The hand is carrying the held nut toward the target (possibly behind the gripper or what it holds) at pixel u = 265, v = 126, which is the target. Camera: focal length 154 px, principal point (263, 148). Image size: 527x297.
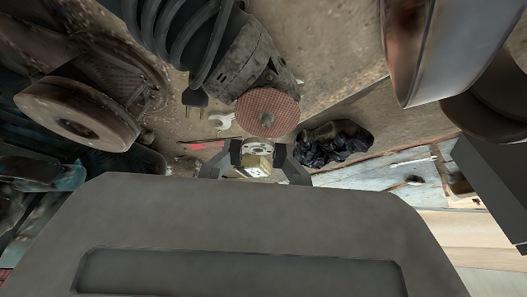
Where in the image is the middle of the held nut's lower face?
(258, 144)

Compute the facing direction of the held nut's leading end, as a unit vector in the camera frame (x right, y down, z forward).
[0.06, -0.92, 0.39]

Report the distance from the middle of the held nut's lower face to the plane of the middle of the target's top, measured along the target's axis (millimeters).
15

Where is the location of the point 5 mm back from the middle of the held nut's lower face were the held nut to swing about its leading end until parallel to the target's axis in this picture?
(257, 148)

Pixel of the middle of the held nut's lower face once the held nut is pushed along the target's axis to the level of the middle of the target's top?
(260, 132)

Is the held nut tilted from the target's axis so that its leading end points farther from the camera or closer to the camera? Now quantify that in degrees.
12° closer

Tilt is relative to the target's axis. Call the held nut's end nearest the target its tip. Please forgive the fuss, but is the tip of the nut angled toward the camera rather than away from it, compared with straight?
Yes

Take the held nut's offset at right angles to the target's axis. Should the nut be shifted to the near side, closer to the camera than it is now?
Yes

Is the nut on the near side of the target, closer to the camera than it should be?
No

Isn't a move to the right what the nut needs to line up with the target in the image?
Yes

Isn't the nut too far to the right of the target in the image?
No
